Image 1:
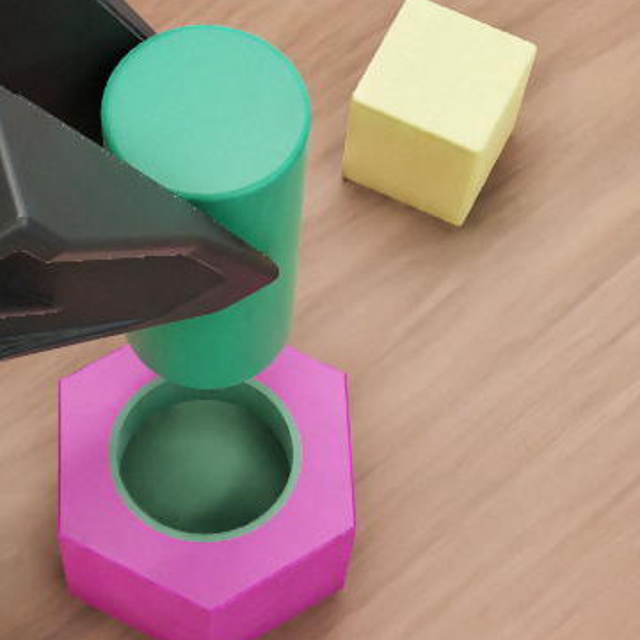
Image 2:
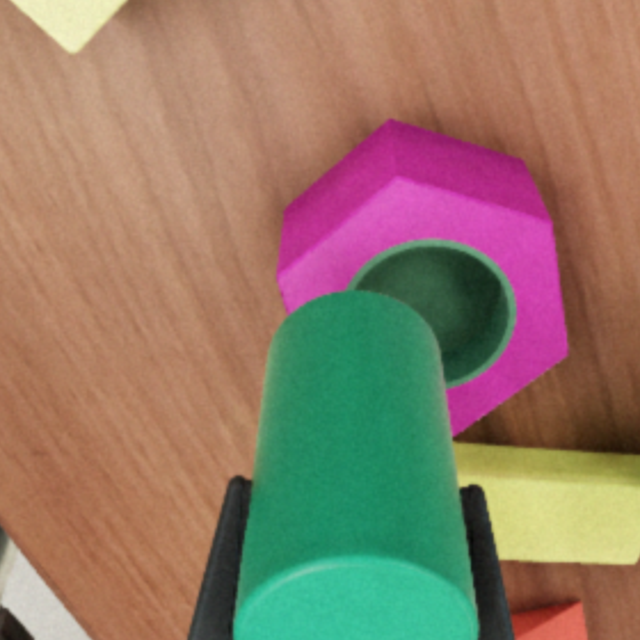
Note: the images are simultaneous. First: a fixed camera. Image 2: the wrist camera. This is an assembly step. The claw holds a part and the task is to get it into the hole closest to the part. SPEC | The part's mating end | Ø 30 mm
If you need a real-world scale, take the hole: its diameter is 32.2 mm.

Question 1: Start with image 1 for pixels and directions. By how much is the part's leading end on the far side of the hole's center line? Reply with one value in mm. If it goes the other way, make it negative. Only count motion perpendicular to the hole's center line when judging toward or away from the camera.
15.8

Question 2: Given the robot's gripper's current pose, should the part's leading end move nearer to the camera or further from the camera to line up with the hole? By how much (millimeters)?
nearer, 15.8 mm
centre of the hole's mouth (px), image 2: (428, 319)
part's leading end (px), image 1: (207, 314)
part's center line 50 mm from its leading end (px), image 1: (212, 150)
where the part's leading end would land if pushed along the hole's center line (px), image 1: (206, 374)
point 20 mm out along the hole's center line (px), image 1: (205, 405)
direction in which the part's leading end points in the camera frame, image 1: [0.00, 0.39, 0.92]
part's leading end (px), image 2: (353, 364)
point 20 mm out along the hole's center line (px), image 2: (436, 377)
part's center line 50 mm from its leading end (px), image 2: (357, 576)

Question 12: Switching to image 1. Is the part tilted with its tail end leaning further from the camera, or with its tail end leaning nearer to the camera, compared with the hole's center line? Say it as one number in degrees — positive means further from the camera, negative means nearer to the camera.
0
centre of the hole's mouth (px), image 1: (204, 452)
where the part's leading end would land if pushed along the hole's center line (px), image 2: (352, 295)
